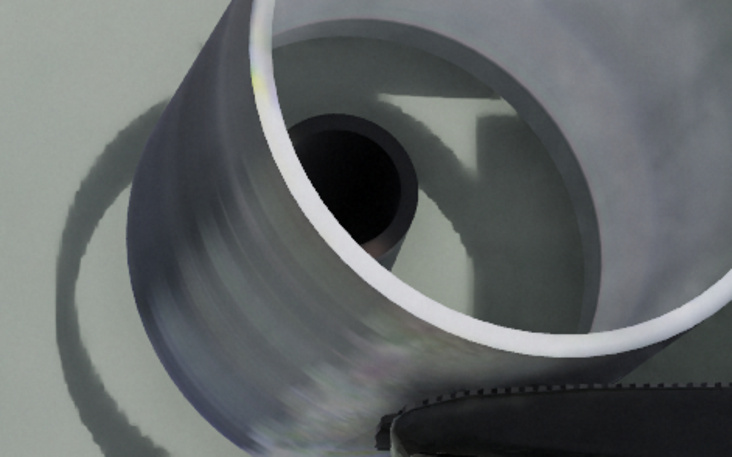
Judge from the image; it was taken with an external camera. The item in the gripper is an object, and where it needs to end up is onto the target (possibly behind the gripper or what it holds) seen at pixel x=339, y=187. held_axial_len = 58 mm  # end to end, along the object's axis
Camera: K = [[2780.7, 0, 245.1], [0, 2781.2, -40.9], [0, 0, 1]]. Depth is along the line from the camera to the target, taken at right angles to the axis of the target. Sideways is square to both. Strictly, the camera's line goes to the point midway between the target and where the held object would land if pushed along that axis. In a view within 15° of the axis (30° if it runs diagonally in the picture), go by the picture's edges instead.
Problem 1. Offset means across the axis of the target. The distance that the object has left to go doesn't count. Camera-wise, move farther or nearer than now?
Farther
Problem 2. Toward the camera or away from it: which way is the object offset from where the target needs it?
Toward
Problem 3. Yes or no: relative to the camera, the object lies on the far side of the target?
No
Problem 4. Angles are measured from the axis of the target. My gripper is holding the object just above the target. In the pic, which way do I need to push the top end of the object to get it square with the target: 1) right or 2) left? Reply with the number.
2
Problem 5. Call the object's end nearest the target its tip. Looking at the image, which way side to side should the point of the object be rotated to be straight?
Right
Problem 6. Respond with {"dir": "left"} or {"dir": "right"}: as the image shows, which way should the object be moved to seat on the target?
{"dir": "left"}
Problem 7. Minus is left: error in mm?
5.4 mm
